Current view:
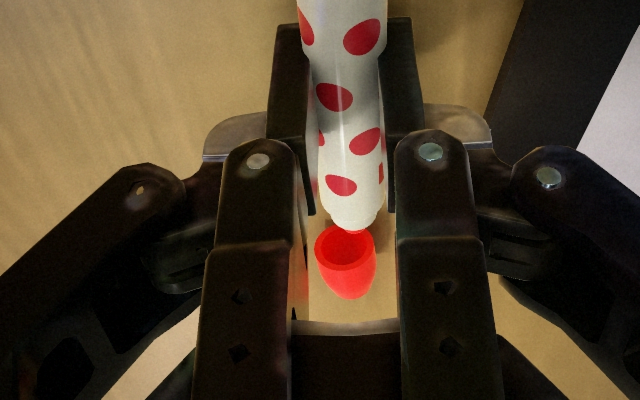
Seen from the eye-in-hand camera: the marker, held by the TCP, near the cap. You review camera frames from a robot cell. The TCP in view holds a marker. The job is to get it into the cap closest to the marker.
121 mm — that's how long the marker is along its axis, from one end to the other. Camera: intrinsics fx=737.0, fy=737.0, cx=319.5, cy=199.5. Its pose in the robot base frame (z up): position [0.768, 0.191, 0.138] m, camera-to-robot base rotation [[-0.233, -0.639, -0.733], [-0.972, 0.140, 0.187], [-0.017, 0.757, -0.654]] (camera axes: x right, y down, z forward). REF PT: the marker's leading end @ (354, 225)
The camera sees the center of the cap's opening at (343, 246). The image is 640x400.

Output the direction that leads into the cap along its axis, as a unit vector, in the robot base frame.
[-1.00, 0.08, 0.00]

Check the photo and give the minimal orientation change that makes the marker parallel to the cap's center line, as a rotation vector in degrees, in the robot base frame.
[1, 7, 5]

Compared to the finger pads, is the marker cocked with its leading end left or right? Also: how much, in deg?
1° left

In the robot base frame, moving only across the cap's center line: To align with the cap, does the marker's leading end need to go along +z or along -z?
-z

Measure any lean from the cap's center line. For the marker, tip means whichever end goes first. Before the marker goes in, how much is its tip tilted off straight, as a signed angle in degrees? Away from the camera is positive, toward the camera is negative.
+7°

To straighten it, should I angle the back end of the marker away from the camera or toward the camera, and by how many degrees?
Away from the camera, 7 degrees

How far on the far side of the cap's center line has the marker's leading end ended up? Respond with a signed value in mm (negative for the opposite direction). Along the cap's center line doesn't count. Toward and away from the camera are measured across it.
-2.0

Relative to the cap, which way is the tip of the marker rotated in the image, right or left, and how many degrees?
Left, 4 degrees

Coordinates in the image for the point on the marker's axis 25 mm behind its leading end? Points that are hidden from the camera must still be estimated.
(351, 172)

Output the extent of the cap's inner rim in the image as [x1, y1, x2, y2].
[321, 228, 366, 264]

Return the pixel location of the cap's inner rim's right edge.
(366, 241)

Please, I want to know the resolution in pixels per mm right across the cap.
3.5

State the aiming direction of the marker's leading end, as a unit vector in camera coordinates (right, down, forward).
[0.07, 0.56, 0.82]

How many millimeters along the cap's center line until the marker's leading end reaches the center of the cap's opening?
10.5 mm

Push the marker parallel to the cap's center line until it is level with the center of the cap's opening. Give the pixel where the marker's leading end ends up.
(358, 248)
